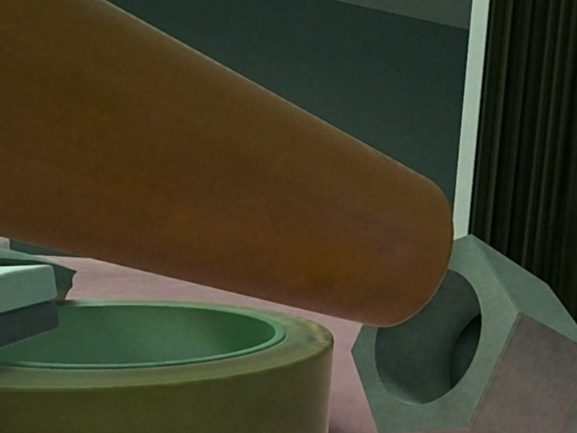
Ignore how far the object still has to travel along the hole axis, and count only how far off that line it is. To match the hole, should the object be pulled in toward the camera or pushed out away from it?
Pushed out
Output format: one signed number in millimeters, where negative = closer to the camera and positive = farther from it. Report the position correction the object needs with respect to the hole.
2
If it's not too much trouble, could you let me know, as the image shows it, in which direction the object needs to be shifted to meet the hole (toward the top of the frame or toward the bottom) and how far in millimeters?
Toward the bottom of the frame, 12 mm
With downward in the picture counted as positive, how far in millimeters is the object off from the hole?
-12 mm
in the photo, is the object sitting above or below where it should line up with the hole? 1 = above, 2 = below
1
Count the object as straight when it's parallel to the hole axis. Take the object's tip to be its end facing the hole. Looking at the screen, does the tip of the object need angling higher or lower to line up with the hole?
Lower
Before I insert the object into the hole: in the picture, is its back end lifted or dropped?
Dropped
